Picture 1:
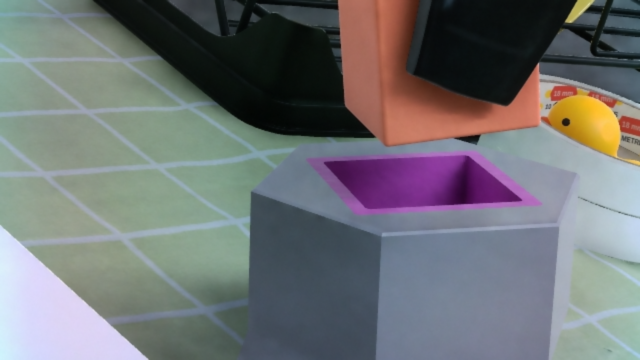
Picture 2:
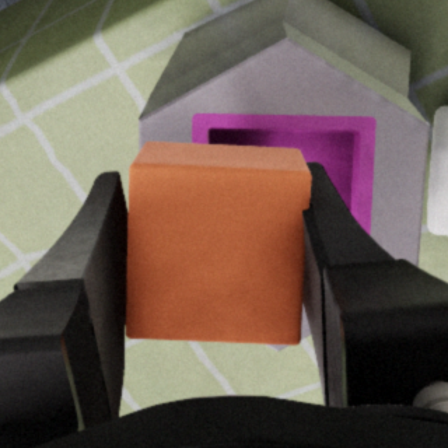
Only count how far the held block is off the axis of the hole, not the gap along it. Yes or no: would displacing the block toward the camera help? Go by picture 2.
No
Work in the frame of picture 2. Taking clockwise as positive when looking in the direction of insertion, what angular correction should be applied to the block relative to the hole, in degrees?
-2°
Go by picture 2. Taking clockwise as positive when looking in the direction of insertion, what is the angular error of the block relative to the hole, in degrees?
2°
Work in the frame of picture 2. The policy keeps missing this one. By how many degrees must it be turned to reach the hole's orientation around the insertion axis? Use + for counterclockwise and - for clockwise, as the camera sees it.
2°
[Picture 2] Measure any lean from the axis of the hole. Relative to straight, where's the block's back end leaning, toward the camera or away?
It's leaning toward the camera.
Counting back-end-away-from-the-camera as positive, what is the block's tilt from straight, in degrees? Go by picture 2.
-6 degrees
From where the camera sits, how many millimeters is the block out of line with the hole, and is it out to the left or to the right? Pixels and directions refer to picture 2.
14.9 mm, to the left
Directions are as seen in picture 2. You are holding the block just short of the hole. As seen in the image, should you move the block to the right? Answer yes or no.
Yes
